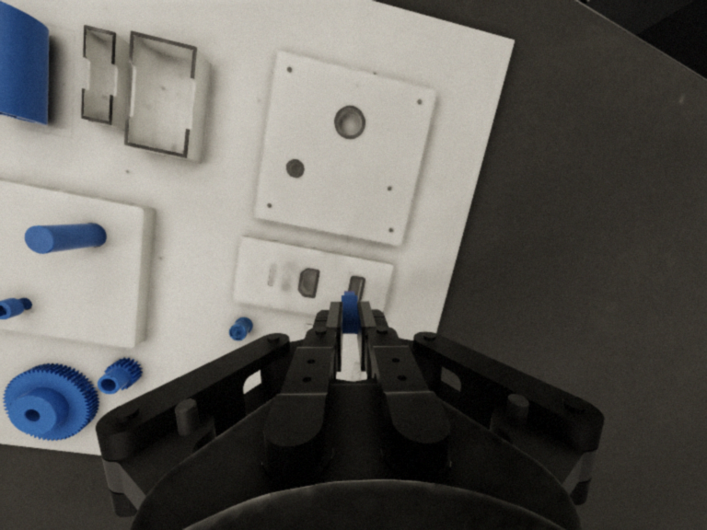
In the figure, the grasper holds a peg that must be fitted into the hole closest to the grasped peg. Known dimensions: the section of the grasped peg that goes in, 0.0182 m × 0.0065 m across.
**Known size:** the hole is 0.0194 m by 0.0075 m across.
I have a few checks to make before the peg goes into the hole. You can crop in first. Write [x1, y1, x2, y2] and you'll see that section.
[300, 250, 400, 350]
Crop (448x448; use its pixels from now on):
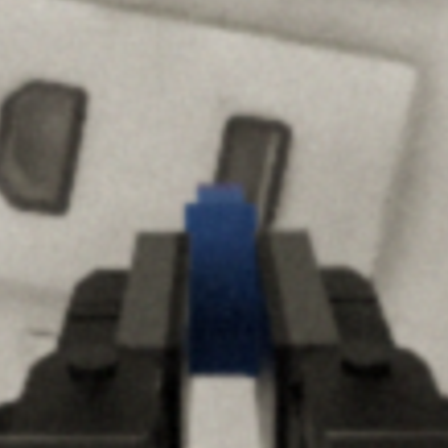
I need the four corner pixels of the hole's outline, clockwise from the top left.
(237, 126), (280, 134), (257, 241), (215, 233)
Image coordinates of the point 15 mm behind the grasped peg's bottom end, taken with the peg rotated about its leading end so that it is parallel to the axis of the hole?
(224, 280)
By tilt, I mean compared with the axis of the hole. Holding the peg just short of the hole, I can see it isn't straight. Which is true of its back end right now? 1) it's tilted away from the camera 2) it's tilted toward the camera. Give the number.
1
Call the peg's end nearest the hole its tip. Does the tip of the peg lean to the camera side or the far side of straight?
It leans to the camera side, by 7°.
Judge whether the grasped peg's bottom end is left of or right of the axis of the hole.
left
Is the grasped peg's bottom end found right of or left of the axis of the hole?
left
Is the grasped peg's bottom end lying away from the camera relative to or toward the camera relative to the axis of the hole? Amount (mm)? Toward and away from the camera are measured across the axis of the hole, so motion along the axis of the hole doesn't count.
4.3 mm toward
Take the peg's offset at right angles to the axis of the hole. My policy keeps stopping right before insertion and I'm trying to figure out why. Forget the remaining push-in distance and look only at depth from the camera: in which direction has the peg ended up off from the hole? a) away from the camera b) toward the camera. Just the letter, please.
b
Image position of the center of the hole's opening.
(247, 184)
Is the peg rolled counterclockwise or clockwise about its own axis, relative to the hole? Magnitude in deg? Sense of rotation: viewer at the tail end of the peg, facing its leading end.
11° counterclockwise
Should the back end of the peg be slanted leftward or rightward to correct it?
It should be slanted rightward.
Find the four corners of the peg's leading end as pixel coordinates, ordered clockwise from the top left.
(196, 183), (243, 183), (241, 300), (196, 300)
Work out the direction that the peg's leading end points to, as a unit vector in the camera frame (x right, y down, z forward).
[-0.03, -0.31, 0.95]
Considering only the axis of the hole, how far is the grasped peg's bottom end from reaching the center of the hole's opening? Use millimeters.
40.3 mm
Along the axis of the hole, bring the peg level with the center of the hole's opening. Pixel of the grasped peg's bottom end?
(209, 166)
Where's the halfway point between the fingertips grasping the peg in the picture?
(224, 326)
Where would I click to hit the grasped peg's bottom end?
(219, 242)
